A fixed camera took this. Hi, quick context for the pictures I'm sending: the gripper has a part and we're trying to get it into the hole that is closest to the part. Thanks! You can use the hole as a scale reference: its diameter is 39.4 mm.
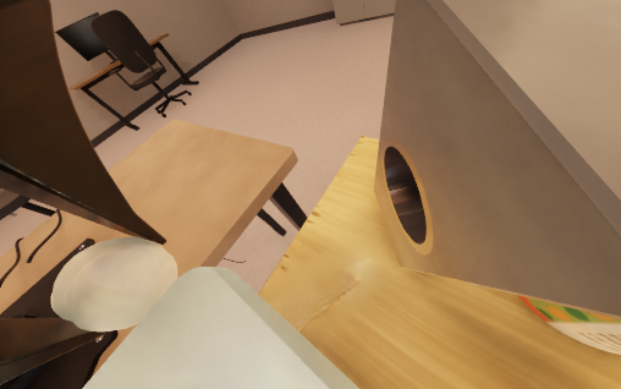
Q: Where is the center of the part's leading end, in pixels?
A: (144, 295)
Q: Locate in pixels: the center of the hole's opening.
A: (400, 194)
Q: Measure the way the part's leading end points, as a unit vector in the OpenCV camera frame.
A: [0.85, 0.00, -0.52]
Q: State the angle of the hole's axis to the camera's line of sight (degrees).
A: 75.5
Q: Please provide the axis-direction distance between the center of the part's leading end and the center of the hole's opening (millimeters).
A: 115.3
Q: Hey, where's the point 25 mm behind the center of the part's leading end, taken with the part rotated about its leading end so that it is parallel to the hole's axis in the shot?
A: (101, 304)
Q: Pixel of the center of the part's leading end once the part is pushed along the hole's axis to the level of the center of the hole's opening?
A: (425, 235)
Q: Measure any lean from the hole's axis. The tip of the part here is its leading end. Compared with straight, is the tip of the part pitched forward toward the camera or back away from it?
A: The tip is pitched forward toward the camera.
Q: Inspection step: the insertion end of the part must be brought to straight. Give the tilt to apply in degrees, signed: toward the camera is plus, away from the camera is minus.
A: -18.7°
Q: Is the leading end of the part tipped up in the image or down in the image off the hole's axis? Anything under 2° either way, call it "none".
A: down
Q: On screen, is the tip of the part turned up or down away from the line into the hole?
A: down
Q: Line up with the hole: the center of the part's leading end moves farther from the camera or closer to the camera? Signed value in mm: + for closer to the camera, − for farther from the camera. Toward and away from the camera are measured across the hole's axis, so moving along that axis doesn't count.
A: -11.5
